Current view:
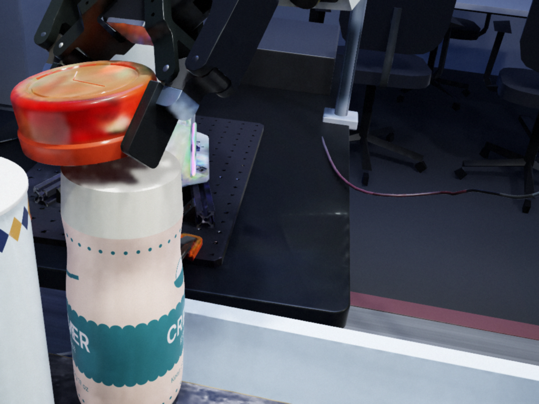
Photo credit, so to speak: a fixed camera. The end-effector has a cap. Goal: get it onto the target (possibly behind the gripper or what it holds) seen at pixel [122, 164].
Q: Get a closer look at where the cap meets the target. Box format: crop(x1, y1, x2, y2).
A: crop(0, 0, 310, 310)
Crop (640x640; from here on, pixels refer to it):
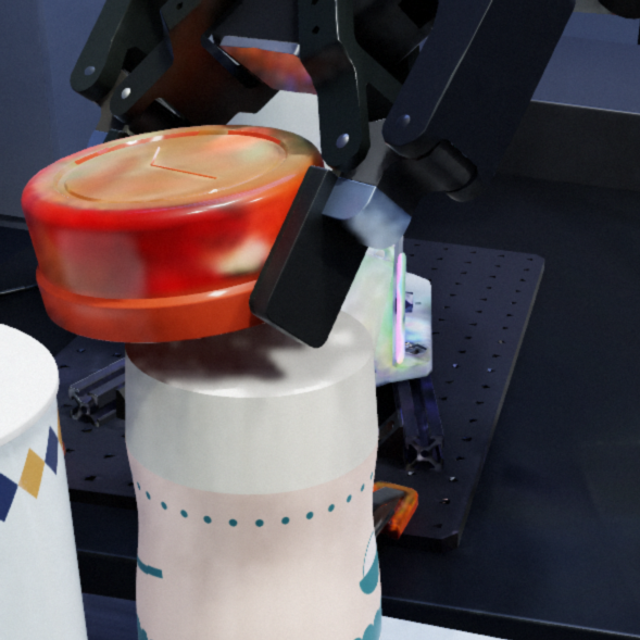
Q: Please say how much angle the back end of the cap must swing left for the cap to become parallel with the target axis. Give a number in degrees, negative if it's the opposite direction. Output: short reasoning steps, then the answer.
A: Bottom at [200, 278]
30 mm back along its center line: [175, 166]
If it were straight, that would be at [193, 165]
The difference has a component of 18.6 px left
At about 4.26 px/mm, that's 18.6 / 4.26 = 4.4 mm
Its back end leans asin(4.4 / 30) = 8° that way, so its bottom points right
So: -8
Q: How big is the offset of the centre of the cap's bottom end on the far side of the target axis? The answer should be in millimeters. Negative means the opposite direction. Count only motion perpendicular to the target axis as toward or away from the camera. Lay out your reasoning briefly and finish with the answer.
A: Bottom at [200, 278], target at [251, 339]
Gap along the axis ≈ 13.0 mm
Pushed straight on, it lands at [203, 324]
Its miss has a component of 16.3 px farther from the camera
Scale that way ≈ 1.63 px/mm
Offset = 16.3 / 1.63 = 10.0 mm
So: 10.0
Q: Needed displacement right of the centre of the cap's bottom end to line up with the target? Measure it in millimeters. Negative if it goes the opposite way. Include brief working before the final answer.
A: Bottom at [200, 278], target at [251, 339]
Gap along the axis ≈ 13.0 mm
Pushed straight on, it lands at [203, 324]
Its miss has a component of 48.0 px left
Scale that way ≈ 3.97 px/mm
Offset = 48.0 / 3.97 = 12.1 mm
So: 12.1
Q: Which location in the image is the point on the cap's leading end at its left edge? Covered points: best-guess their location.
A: [45, 301]
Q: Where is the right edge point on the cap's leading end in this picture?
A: [347, 257]
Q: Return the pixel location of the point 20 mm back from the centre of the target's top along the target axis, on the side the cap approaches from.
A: [249, 267]
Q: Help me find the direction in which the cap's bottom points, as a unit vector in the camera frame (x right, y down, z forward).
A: [0.05, 0.87, 0.50]
